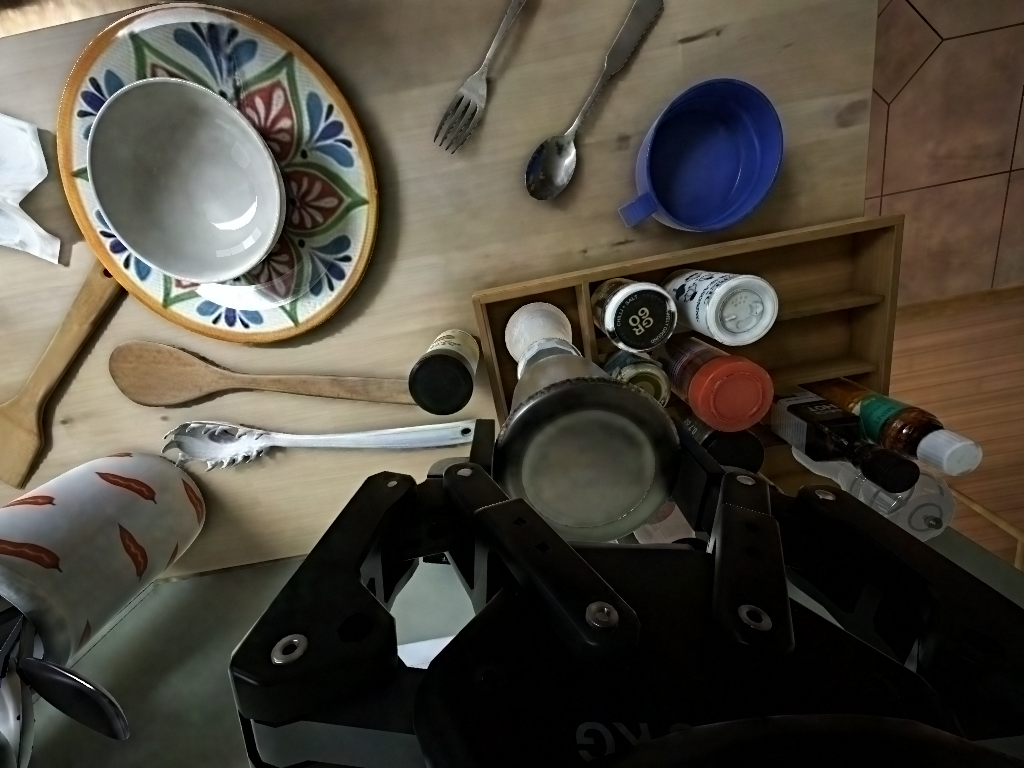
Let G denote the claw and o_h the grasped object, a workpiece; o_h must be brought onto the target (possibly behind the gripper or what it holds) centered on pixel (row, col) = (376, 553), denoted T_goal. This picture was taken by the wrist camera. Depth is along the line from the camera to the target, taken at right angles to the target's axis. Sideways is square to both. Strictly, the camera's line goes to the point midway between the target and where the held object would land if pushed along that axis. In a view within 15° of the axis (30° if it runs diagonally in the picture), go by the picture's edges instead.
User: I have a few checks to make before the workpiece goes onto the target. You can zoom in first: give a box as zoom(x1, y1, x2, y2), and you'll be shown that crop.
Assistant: zoom(460, 270, 700, 510)
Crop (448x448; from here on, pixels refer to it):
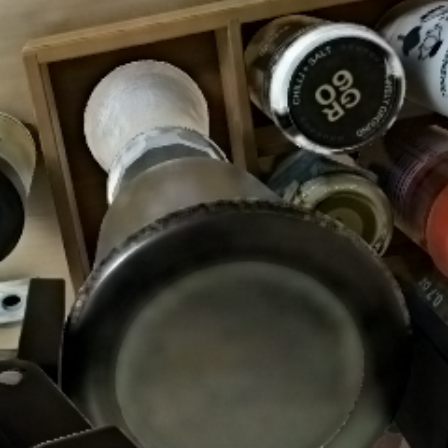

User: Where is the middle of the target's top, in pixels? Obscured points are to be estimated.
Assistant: (173, 199)

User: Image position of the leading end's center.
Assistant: (191, 247)

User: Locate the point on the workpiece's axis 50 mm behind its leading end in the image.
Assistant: (226, 341)

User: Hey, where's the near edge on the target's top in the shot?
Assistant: (153, 142)

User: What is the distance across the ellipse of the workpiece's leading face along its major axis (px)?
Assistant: 189 px

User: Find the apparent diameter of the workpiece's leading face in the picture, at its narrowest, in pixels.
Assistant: 173 px

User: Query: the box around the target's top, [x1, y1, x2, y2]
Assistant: [112, 138, 235, 257]

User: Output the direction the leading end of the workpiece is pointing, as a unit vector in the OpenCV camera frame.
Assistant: [-0.02, -0.32, 0.95]

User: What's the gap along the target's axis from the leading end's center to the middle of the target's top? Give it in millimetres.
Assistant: 80.2 mm

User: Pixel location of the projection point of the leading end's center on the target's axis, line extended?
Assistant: (205, 288)

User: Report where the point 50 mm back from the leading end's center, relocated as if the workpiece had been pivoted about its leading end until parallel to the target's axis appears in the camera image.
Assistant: (223, 336)

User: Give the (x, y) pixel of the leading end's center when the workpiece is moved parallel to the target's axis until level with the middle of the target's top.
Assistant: (163, 168)

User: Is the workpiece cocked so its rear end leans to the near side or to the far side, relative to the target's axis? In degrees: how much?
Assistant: Far side, 1°

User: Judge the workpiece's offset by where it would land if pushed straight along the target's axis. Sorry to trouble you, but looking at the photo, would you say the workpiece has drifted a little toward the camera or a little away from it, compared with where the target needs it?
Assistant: toward

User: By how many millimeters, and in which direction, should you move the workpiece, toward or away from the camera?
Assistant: 11.9 mm away from the camera
